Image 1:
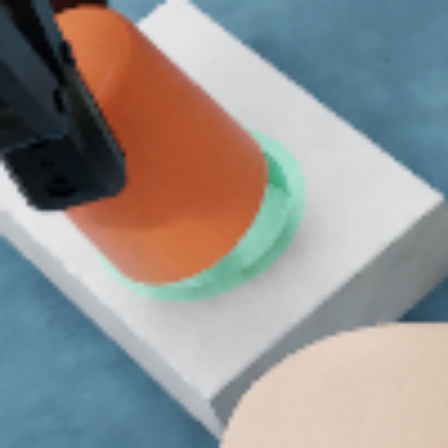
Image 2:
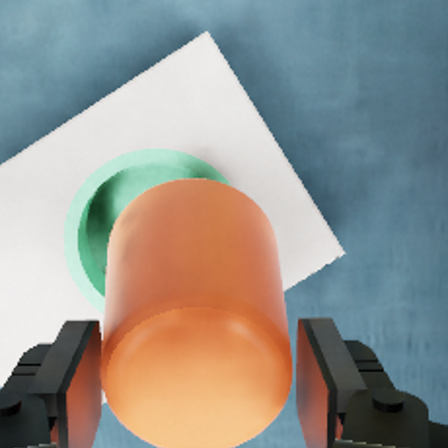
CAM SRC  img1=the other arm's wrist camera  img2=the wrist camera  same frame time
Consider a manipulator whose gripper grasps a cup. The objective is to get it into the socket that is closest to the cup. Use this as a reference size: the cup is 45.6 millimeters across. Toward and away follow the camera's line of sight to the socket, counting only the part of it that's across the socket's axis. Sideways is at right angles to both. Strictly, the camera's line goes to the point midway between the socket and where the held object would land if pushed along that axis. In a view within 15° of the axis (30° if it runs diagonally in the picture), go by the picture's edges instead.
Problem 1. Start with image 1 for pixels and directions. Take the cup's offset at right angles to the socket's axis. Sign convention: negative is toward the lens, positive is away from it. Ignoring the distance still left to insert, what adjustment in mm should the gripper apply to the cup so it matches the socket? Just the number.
10.4
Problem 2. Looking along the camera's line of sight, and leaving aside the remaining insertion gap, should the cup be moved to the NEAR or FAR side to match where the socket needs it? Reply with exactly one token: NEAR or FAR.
FAR
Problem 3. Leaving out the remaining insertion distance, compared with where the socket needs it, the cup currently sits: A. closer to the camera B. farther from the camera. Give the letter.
A
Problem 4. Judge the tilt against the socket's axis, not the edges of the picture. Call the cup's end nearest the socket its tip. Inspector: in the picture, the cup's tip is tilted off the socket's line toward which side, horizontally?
Right
